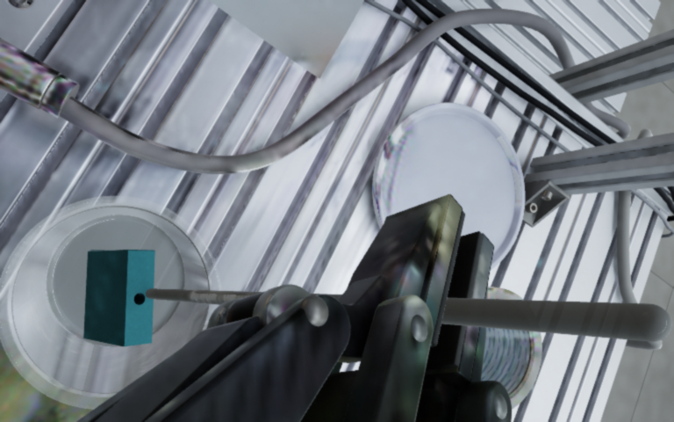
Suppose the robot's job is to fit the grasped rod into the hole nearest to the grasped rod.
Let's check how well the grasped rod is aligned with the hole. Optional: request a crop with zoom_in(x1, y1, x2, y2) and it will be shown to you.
zoom_in(120, 230, 220, 330)
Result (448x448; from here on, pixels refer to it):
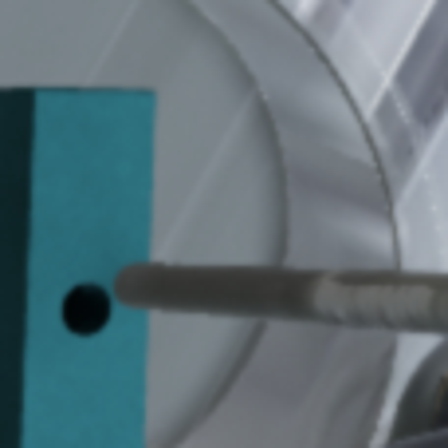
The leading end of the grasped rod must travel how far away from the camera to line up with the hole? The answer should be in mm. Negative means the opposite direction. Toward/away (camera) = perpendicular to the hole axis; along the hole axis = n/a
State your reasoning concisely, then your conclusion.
Leading end at (130, 285), hole at (86, 309)
Gap along the axis ≈ 1.3 mm
Pushed straight in, it lands at (125, 285)
Its miss has a component of 34.9 px farther from the camera
Scale that way ≈ 7.83 px/mm
Offset = 34.9 / 7.83 = 4.5 mm
=> -4.5
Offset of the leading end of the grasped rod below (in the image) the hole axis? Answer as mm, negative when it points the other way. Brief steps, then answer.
Leading end at (130, 285), hole at (86, 309)
Gap along the axis ≈ 1.3 mm
Pushed straight in, it lands at (125, 285)
Its miss has a component of 27.1 px up in the image
Scale that way ≈ 8.62 px/mm
Offset = 27.1 / 8.62 = 3.1 mm
=> -3.1
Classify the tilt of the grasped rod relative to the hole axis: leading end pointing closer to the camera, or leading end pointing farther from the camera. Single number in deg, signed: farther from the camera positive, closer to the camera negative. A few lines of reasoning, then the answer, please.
If it were straight, the grasped rod would be seen about 29° from end-on
It's seen about 16° from end-on
Its back end leans 29 - 16 = 13° closer to the camera, so its leading end points farther from the camera
=> 13
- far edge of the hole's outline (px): (111, 311)
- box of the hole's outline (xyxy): [61, 282, 111, 336]
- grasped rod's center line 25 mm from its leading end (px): (196, 289)
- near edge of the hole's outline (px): (61, 307)
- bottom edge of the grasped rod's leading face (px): (127, 306)
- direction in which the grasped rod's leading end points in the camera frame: [-0.59, 0.11, 0.80]
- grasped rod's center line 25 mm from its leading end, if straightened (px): (244, 292)
